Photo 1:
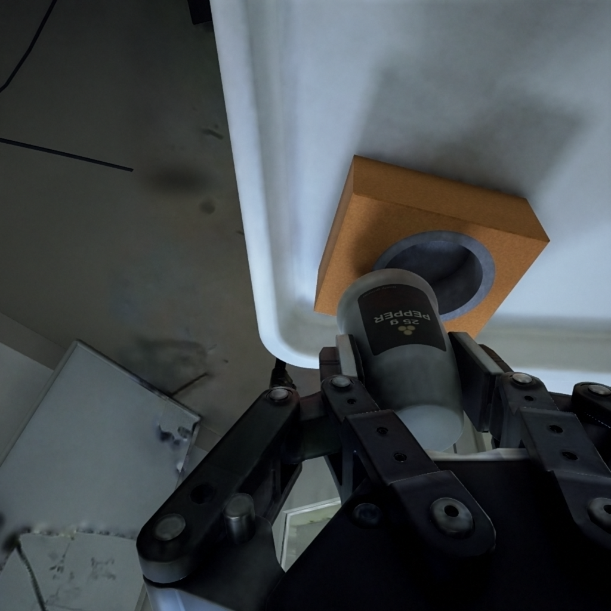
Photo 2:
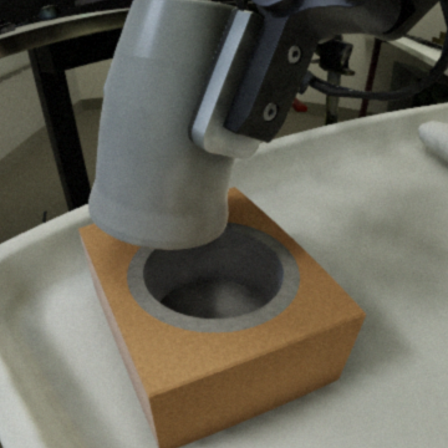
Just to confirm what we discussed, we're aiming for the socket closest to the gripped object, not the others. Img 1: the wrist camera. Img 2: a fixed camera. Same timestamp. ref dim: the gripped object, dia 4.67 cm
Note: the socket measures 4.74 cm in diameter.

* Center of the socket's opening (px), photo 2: (213, 267)
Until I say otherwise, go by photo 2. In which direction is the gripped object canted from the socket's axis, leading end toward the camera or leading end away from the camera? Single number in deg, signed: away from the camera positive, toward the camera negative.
-1
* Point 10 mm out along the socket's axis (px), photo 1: (432, 296)
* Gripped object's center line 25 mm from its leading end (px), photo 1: (395, 345)
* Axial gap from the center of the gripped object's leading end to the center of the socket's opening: 0.0151 m
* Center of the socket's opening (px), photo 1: (430, 282)
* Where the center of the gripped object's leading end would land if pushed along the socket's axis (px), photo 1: (384, 290)
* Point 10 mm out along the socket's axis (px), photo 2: (213, 243)
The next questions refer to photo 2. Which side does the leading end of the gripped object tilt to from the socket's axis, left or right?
Left
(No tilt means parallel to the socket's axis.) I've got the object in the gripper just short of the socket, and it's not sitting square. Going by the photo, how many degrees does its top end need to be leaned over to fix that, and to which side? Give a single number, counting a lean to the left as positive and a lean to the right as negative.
12°
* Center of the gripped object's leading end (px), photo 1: (385, 311)
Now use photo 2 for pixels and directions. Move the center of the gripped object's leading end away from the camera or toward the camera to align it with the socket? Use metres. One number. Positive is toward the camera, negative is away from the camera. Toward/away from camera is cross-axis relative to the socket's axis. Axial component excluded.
0.0135
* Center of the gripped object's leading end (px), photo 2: (158, 211)
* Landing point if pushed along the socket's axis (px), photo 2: (162, 246)
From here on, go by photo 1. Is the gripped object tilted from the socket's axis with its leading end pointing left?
Yes
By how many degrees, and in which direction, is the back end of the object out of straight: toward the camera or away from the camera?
9°, toward the camera
